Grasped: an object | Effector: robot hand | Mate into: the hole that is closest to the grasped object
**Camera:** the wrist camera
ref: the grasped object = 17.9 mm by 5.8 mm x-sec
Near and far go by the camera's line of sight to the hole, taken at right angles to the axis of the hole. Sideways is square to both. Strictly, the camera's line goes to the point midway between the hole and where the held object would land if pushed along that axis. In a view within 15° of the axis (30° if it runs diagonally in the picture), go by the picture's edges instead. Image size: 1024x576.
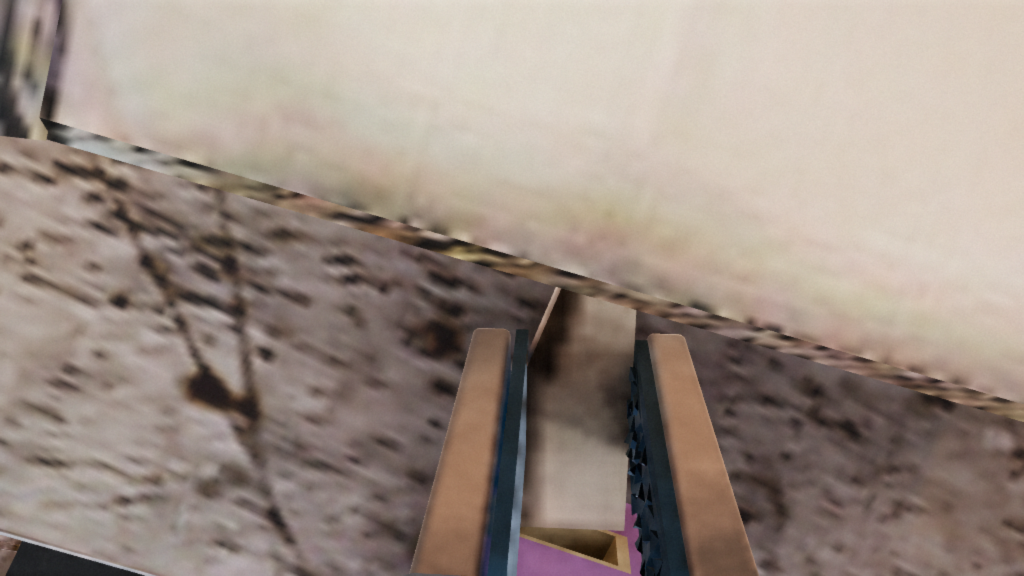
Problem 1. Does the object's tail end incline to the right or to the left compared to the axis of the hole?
left
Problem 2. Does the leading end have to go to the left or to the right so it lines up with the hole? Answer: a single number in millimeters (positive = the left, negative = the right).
-0.3
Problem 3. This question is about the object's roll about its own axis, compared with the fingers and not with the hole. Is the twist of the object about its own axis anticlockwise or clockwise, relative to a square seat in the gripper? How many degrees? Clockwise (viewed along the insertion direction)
anticlockwise, 1 deg
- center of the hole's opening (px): (565, 533)
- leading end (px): (571, 518)
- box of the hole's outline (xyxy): [513, 502, 618, 566]
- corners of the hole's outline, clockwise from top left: (515, 502), (615, 536), (618, 566), (513, 530)
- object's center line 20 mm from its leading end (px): (575, 420)
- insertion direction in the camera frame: [-0.35, 0.85, 0.39]
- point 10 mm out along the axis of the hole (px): (587, 491)
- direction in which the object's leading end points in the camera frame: [0.00, 0.93, 0.37]
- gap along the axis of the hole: 3.5 mm
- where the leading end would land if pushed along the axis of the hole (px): (564, 532)
